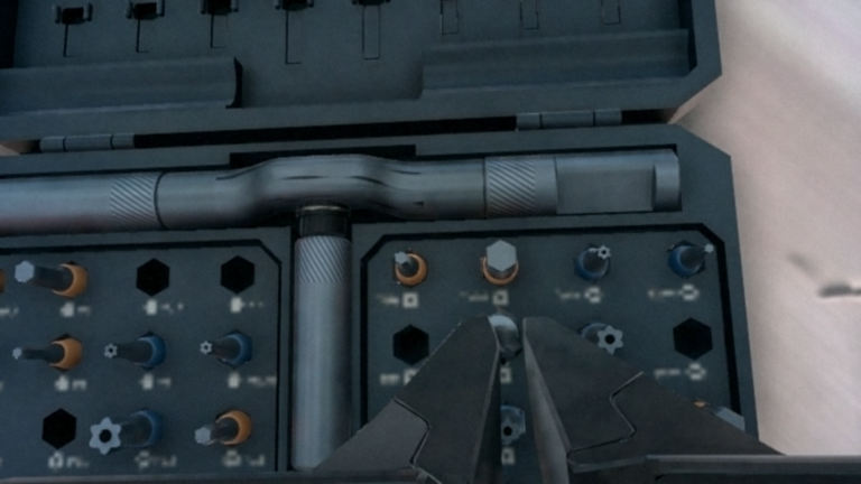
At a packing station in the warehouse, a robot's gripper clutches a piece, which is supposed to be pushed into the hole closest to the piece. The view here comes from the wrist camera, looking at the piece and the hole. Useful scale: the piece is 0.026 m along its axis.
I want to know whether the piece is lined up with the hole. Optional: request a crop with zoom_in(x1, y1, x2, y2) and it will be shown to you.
zoom_in(420, 250, 560, 390)
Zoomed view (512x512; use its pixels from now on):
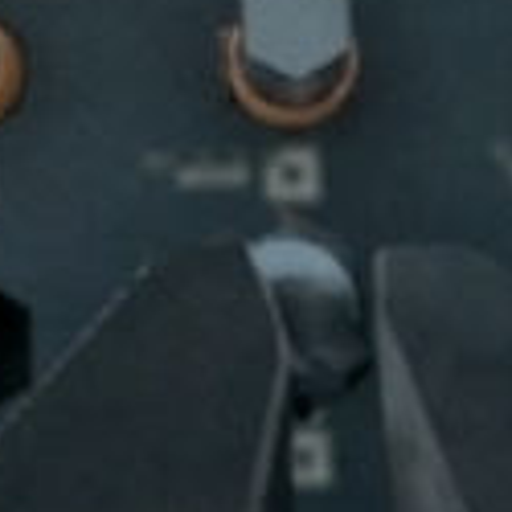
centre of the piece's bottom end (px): (272, 275)
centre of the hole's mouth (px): (302, 340)
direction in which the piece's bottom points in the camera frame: [0.02, -0.04, 1.00]
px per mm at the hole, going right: 19.0

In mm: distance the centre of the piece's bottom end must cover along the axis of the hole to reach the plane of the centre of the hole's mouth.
Hard to tell when looking along the axis: probably 4 to 18 mm. A look from the side would settle it.
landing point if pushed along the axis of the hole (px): (270, 288)
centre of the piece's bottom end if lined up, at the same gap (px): (306, 332)

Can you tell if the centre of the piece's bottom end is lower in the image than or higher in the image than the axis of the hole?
higher

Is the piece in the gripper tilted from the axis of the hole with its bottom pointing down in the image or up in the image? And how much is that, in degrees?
12.0° up

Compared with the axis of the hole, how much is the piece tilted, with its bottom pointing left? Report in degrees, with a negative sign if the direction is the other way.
3.5
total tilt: 12.5°
